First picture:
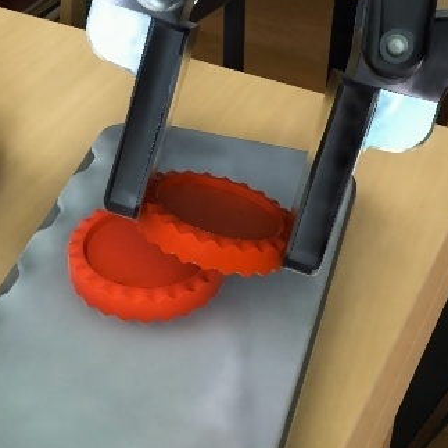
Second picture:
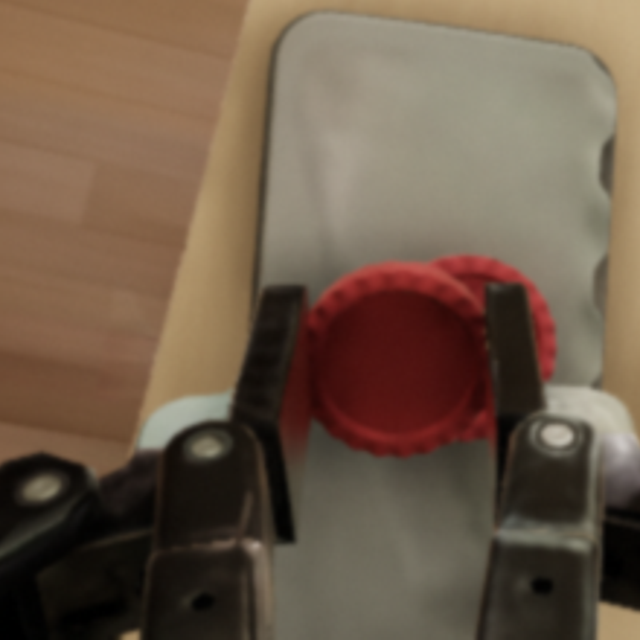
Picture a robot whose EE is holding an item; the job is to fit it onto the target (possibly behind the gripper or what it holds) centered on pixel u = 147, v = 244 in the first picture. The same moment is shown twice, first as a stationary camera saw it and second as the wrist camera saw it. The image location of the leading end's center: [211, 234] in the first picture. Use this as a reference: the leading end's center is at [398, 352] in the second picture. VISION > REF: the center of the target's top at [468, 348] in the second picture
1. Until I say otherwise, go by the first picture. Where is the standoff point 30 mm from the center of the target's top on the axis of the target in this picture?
[147, 119]
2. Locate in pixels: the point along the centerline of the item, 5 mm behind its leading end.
[218, 212]
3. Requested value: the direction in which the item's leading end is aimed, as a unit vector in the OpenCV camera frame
[-0.27, 0.90, 0.35]
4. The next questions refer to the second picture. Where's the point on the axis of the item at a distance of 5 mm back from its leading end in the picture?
[397, 364]
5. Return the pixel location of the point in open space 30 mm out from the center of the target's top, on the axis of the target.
[513, 370]
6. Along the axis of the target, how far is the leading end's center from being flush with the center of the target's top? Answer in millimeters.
5.3 mm
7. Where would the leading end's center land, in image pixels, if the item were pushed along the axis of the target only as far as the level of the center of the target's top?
[393, 349]
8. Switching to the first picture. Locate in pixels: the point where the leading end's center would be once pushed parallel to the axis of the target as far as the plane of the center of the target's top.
[210, 255]
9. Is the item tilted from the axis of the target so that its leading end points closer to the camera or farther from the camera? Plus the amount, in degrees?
Closer, 12.8°
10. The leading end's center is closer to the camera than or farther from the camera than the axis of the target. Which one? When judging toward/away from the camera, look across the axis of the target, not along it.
Closer
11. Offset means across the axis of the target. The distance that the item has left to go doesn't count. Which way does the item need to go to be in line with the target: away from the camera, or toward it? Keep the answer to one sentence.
It needs to go away from the camera.
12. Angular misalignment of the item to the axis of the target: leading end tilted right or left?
Left
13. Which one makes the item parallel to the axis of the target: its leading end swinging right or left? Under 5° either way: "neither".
Right
